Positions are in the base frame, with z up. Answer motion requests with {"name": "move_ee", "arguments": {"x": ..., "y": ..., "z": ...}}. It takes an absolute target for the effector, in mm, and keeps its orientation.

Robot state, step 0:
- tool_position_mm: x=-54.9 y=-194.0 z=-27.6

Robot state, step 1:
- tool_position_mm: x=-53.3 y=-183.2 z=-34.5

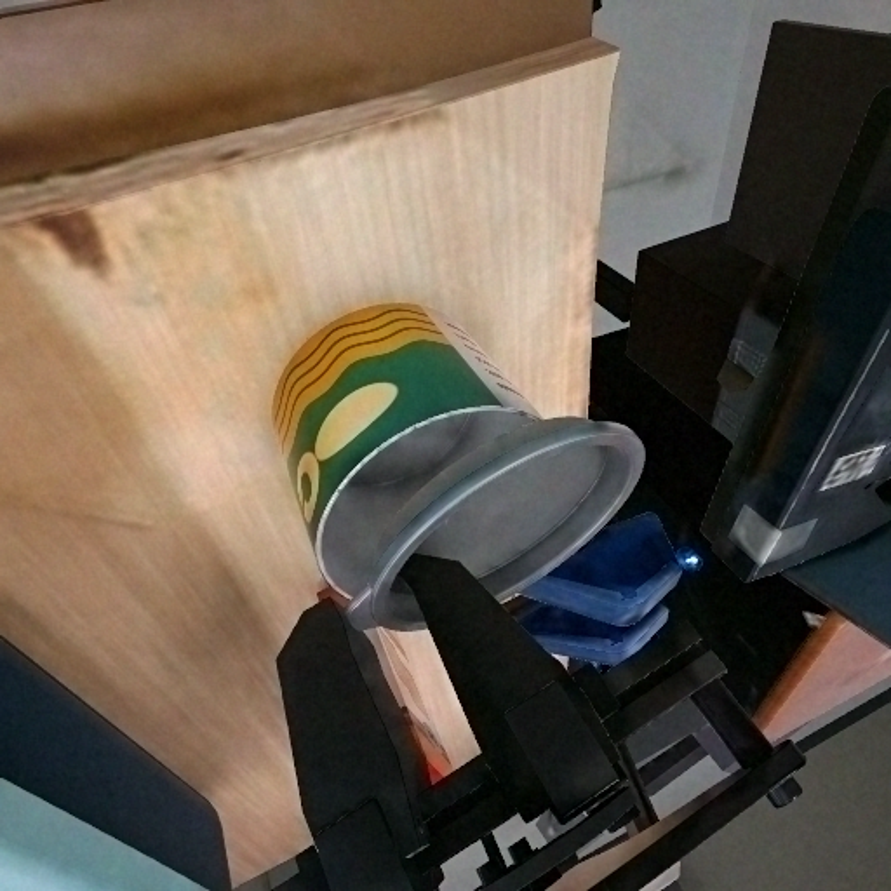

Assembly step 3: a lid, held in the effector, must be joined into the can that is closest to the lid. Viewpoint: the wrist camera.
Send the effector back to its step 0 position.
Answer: {"name": "move_ee", "arguments": {"x": -54.9, "y": -194.0, "z": -27.6}}
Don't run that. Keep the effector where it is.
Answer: {"name": "move_ee", "arguments": {"x": -53.3, "y": -183.2, "z": -34.5}}
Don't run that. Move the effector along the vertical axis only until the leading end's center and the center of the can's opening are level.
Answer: {"name": "move_ee", "arguments": {"x": -53.3, "y": -183.2, "z": -43.8}}
